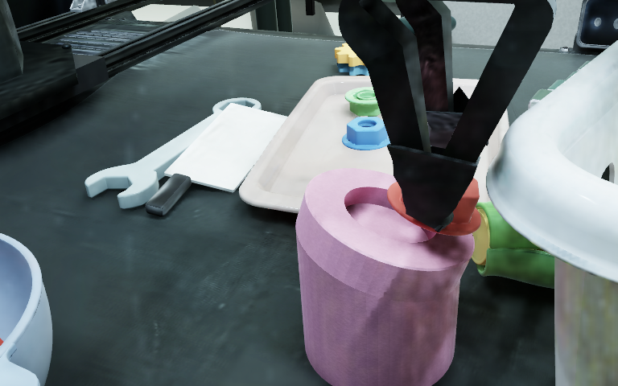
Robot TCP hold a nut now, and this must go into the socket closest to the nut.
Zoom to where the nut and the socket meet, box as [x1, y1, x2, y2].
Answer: [280, 90, 550, 360]
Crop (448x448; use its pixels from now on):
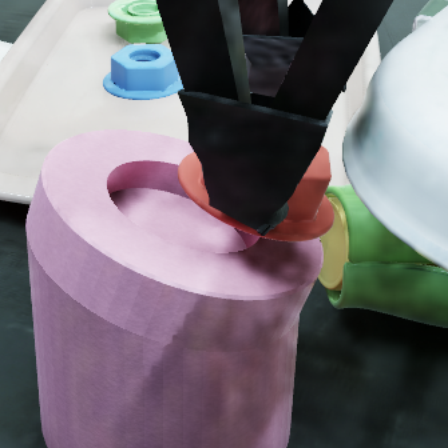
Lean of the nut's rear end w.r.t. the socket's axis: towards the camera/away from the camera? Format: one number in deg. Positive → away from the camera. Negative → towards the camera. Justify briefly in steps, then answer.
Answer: Leading end at (254, 196)
10 mm back along its center line: (269, 156)
If it were straight, that would be at (271, 157)
The difference has a component of 0.0 px away from the camera
At about 1.95 px/mm, that's 0.0 / 1.95 = 0.0 mm
Its rear end leans asin(0.0 / 10) = 0° that way
=> 0
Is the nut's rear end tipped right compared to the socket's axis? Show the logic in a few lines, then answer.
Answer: Leading end at (254, 196)
10 mm back along its center line: (269, 156)
If it were straight, that would be at (271, 157)
The difference has a component of 1.3 px left
At about 4.87 px/mm, that's 1.3 / 4.87 = 0.3 mm
Its rear end leans asin(0.3 / 10) = 2° that way, so its leading end points right
=> No
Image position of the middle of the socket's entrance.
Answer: (183, 203)
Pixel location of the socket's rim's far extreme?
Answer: (199, 171)
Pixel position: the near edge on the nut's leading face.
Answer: (241, 232)
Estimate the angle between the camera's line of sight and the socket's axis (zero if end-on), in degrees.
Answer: 62°
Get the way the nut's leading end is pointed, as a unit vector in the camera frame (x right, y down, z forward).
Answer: [-0.23, 0.85, 0.48]
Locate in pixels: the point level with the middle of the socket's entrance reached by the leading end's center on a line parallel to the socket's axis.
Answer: (240, 227)
